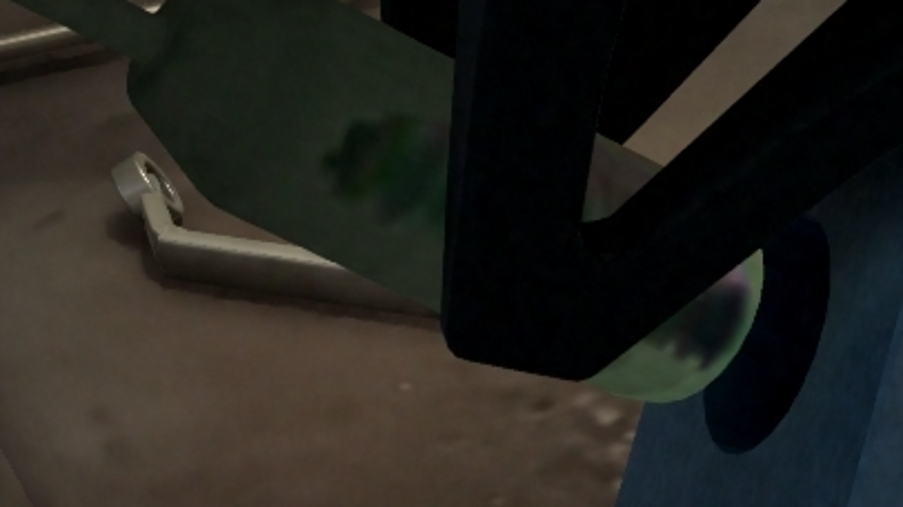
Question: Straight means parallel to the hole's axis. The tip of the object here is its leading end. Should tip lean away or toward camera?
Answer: toward

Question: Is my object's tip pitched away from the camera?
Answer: Yes.

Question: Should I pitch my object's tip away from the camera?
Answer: No.

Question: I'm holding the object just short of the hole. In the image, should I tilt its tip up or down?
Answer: Up

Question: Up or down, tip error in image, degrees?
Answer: Down 6°
